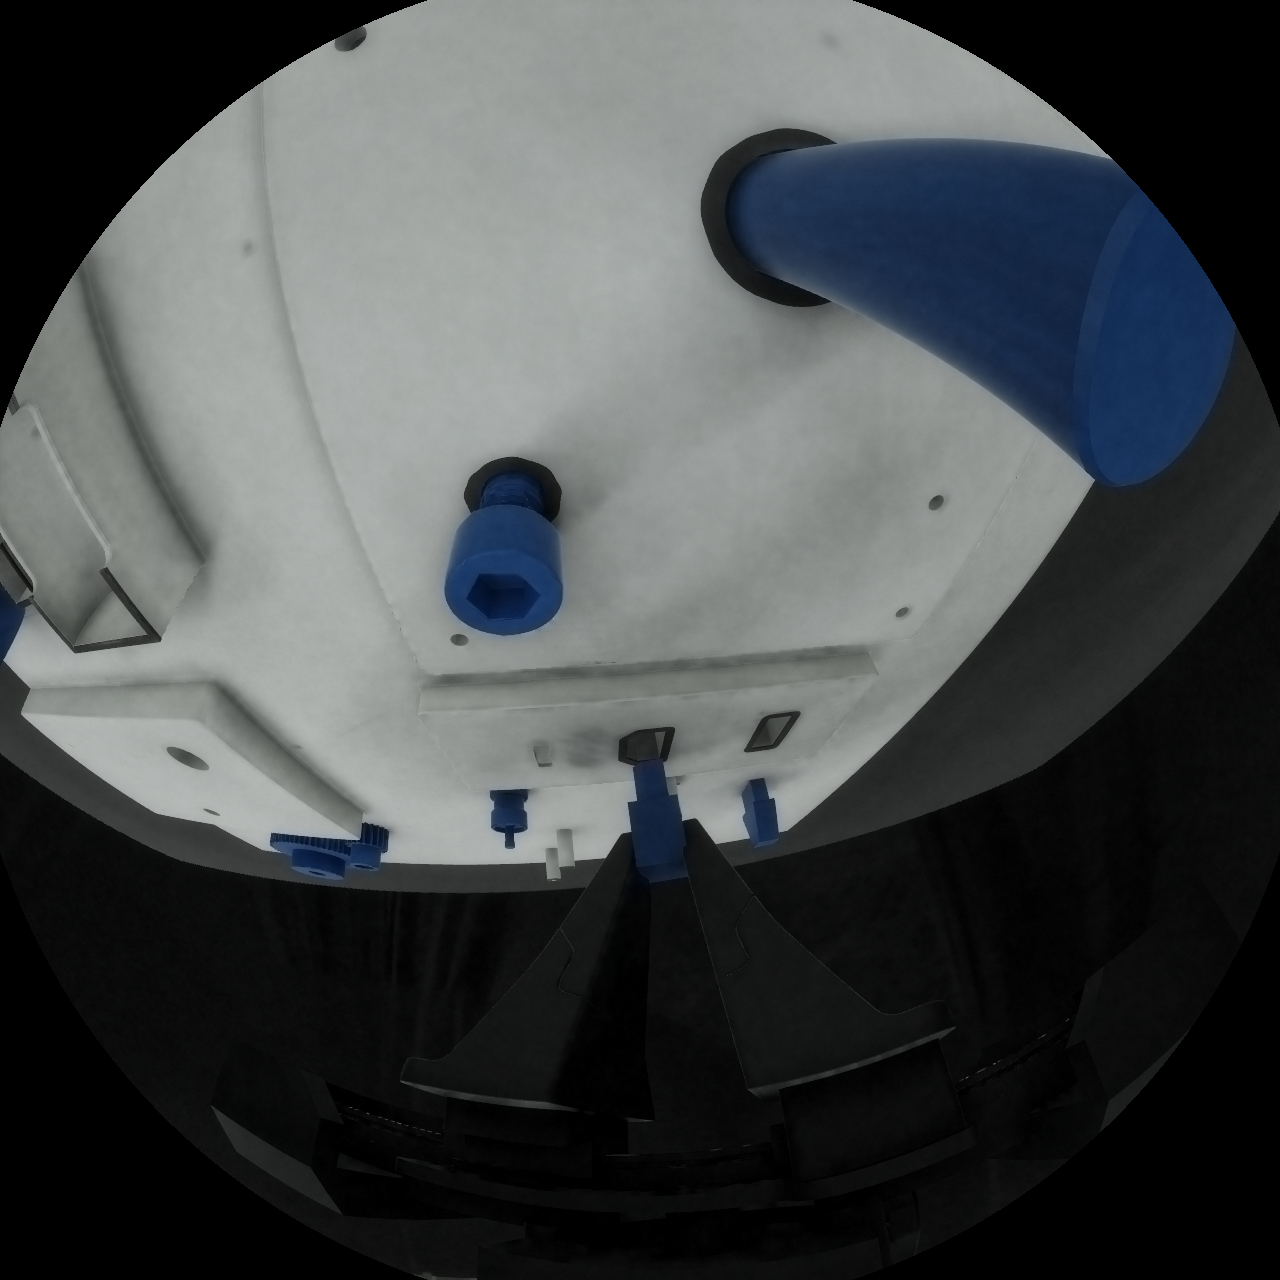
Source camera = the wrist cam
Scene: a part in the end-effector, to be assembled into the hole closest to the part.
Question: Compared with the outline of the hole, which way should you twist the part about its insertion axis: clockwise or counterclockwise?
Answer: Twist it clockwise.

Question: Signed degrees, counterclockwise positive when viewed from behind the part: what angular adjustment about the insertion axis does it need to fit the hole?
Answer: -8

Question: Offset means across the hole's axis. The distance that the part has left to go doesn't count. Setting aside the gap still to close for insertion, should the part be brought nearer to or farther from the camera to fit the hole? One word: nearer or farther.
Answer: nearer

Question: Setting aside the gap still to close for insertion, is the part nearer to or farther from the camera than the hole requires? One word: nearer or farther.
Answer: farther

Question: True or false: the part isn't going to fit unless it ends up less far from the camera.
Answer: True

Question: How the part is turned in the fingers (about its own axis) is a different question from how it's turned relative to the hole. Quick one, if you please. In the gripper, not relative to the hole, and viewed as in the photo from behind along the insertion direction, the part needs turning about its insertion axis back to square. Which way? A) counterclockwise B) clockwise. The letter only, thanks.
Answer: A

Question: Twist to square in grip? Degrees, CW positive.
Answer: -7°

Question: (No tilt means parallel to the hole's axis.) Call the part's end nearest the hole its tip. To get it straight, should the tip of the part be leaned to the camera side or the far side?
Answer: Lean it 3° to the camera side.

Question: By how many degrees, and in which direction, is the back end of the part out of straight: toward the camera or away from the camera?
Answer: 3°, toward the camera
